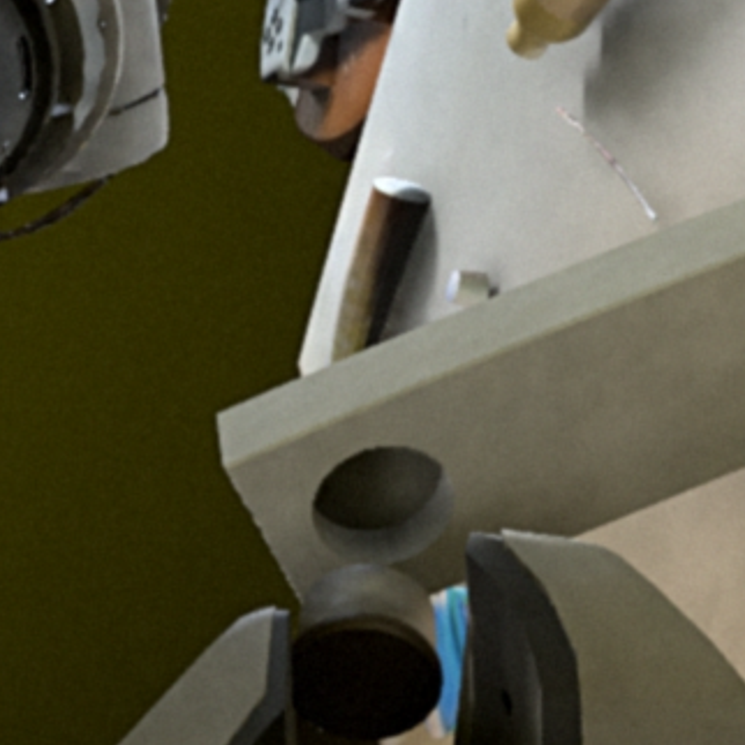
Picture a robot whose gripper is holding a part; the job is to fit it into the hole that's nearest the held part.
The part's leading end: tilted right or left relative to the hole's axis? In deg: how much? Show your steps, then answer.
Leading end at [367, 619]
10 mm back along its center line: [363, 680]
If it were straight, that would be at [383, 681]
The difference has a component of 19.1 px left
At about 9.76 px/mm, that's 19.1 / 9.76 = 2.0 mm
Its back end leans asin(2.0 / 10) = 12° that way, so its leading end points right
=> 12 deg right

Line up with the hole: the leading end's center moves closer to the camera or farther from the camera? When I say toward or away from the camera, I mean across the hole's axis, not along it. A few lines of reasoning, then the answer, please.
Leading end at [367, 619], hole at [383, 507]
Gap along the axis ≈ 8.4 mm
Pushed straight in, it lands at [355, 571]
Its miss has a component of 54.9 px farther from the camera
Scale that way ≈ 7.07 px/mm
Offset = 54.9 / 7.07 = 7.8 mm
=> closer
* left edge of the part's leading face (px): [301, 629]
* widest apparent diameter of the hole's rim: 145 px
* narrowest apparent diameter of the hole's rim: 116 px
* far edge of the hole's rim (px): [398, 561]
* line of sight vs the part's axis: 39 deg
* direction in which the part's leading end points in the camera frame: [0.07, -0.61, 0.79]
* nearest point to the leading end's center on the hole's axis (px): [397, 553]
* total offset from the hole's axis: 9.2 mm
